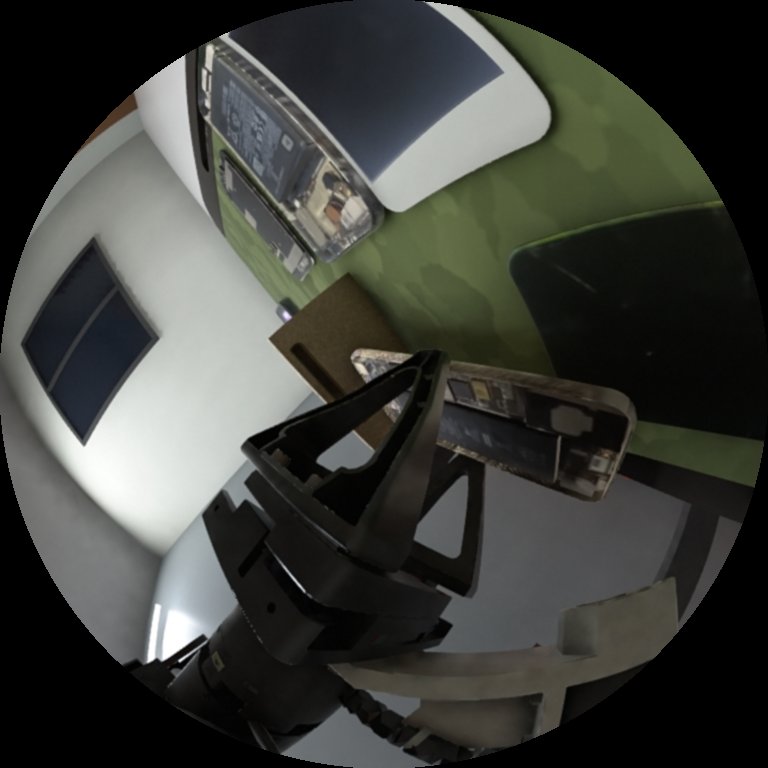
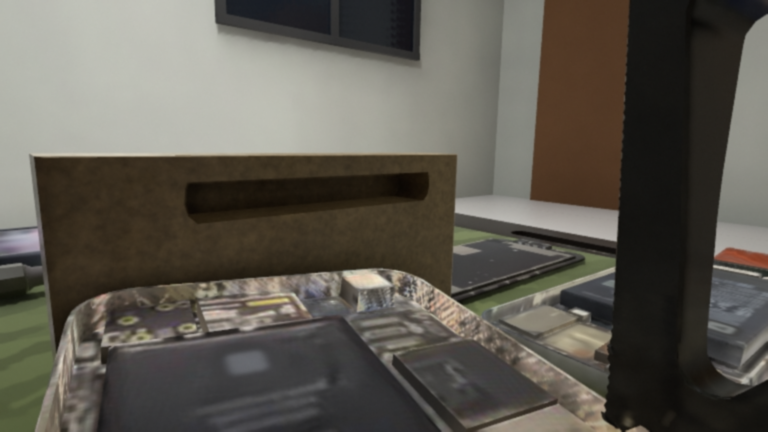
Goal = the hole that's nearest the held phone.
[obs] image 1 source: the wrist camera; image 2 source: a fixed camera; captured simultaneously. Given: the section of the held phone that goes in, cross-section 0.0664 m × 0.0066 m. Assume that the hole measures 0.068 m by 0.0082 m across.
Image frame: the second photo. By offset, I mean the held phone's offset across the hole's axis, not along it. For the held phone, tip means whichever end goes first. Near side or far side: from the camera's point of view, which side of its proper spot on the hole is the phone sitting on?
Near side
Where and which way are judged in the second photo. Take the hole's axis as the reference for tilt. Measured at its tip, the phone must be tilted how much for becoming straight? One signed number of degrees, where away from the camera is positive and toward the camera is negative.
-8.6°
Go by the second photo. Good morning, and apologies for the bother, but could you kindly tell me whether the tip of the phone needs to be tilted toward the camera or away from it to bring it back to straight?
Toward
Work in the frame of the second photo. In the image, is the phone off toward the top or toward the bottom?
Bottom
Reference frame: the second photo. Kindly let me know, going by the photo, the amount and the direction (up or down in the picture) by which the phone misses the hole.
Down, 25 mm
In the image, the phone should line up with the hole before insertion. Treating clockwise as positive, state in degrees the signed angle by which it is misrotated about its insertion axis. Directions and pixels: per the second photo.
+2.7°
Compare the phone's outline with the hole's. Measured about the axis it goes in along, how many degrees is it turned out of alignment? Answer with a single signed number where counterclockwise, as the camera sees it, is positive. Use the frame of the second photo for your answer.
-2.7 degrees
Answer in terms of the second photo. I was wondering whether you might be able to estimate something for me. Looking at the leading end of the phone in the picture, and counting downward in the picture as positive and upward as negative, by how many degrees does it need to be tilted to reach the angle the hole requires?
+9.7°
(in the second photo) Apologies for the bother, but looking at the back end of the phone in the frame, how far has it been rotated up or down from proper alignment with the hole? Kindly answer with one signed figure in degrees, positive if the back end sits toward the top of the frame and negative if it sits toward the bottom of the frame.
-9.7°
